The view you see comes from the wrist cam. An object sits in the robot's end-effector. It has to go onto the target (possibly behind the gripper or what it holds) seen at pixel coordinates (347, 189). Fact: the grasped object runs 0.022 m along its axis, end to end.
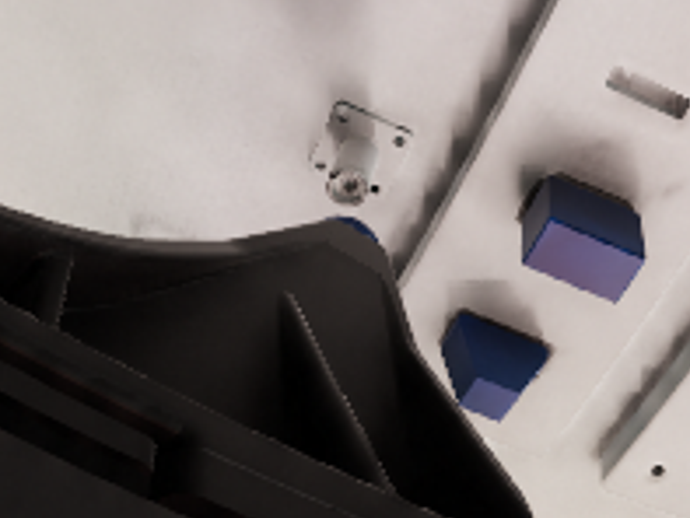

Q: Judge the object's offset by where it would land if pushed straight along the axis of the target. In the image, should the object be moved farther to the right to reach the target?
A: No

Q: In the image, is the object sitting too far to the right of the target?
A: Yes

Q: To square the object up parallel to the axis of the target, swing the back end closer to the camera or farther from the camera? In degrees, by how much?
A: farther, 5 degrees

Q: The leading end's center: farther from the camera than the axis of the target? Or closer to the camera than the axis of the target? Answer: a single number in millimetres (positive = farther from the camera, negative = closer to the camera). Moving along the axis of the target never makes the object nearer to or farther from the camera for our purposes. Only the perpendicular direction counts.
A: 1.9

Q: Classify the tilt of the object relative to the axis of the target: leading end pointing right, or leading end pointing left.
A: right

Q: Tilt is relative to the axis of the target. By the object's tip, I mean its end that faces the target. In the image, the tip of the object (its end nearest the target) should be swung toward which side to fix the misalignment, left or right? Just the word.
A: left

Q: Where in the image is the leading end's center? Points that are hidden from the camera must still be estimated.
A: [345, 251]

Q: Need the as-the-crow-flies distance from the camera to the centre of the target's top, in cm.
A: 20.7 cm

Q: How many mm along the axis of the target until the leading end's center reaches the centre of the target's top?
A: 17.8 mm

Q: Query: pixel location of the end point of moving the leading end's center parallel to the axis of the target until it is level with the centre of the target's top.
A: [360, 202]
